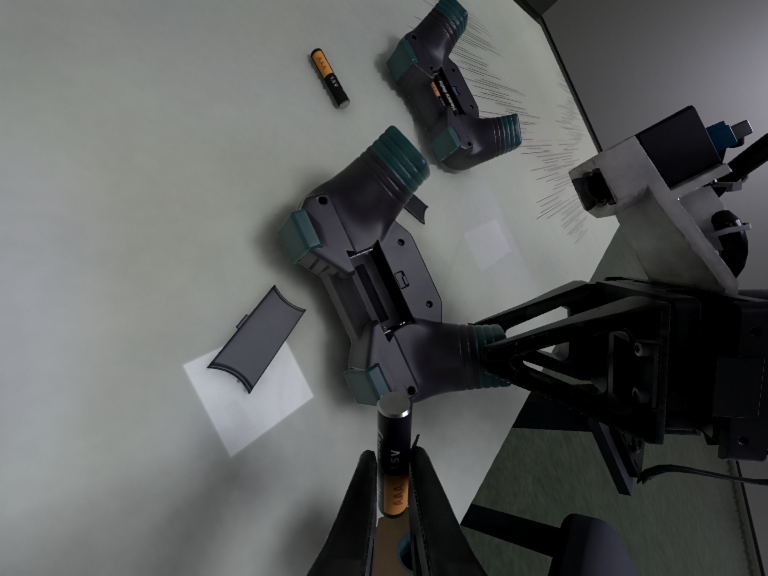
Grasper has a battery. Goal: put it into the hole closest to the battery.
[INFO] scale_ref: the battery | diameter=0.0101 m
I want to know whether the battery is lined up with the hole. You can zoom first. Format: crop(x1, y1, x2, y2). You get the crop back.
crop(320, 396, 500, 576)
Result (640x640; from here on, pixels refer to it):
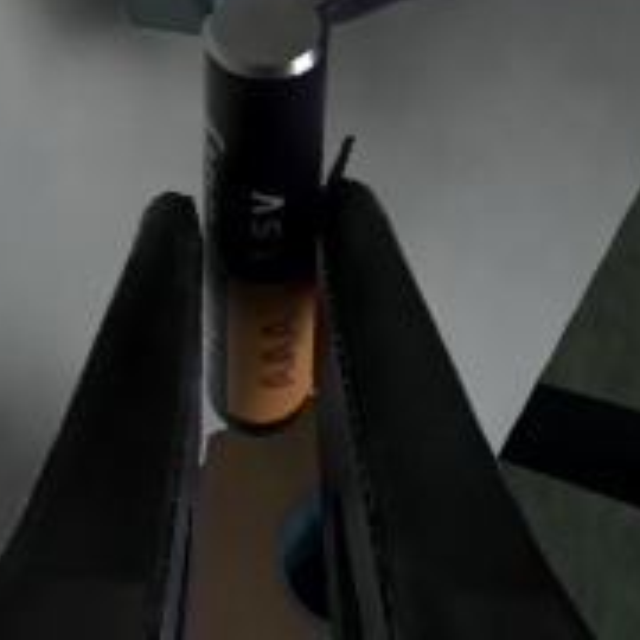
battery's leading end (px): [258, 389]
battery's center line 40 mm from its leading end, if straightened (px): [261, 77]
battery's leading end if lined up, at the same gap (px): [344, 435]
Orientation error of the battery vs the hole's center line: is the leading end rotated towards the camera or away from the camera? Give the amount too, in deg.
towards, 2 degrees
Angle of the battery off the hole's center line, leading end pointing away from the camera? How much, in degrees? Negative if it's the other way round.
-2
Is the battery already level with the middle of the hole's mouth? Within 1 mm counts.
no
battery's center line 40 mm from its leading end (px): [264, 65]
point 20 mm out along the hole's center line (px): [344, 431]
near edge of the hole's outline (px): [336, 623]
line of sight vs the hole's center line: 25 degrees
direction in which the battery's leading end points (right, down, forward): [0.00, 0.93, 0.38]
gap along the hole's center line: 19.5 mm
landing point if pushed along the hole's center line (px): [256, 508]
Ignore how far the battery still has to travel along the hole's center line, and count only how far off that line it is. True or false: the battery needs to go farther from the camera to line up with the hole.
False
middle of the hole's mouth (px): [336, 554]
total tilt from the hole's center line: 2 degrees
